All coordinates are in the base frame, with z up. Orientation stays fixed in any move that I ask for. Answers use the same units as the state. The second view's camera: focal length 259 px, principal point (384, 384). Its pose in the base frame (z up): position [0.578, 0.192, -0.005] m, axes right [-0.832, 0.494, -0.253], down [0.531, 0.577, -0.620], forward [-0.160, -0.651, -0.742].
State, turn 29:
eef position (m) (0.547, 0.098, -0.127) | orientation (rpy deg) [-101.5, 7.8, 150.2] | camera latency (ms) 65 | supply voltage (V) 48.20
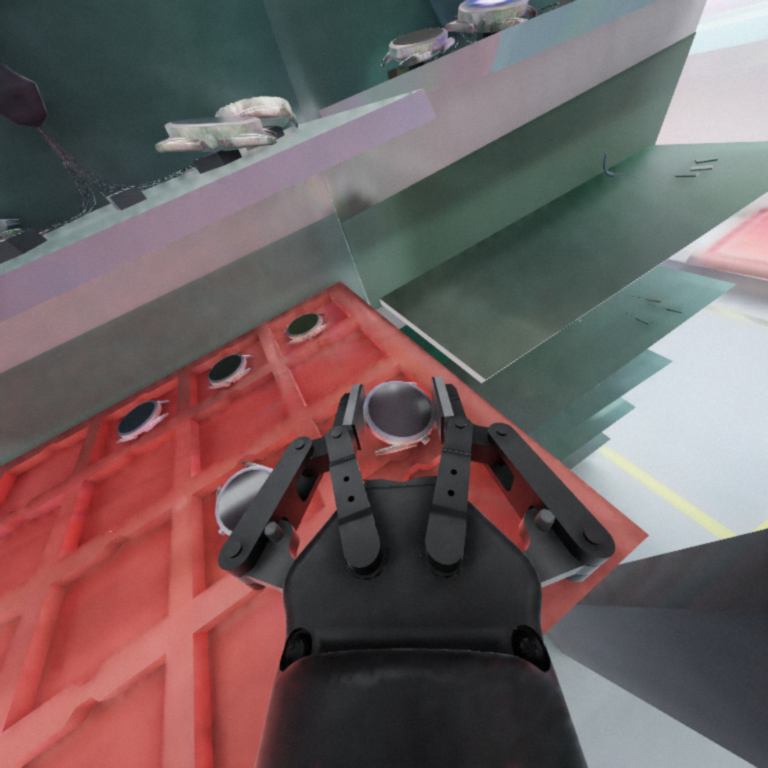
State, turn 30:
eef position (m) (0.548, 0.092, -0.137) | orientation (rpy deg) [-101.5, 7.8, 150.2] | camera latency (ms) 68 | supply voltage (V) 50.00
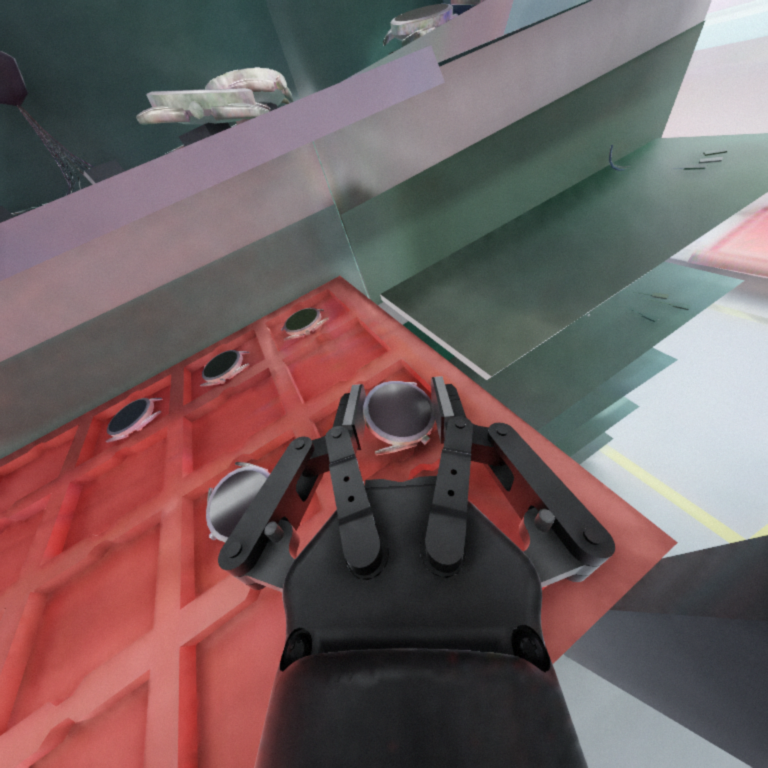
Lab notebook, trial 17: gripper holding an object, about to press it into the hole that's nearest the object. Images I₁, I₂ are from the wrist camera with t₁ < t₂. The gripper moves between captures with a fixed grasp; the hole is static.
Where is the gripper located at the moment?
(0.548, 0.092, -0.137)
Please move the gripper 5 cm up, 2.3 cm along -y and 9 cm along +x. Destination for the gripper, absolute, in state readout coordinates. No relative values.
(0.638, 0.069, -0.087)
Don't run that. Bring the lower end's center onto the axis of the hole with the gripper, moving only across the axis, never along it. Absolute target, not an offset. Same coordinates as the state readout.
(0.557, 0.074, -0.137)
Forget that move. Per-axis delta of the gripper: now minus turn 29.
(0.001, -0.006, -0.010)
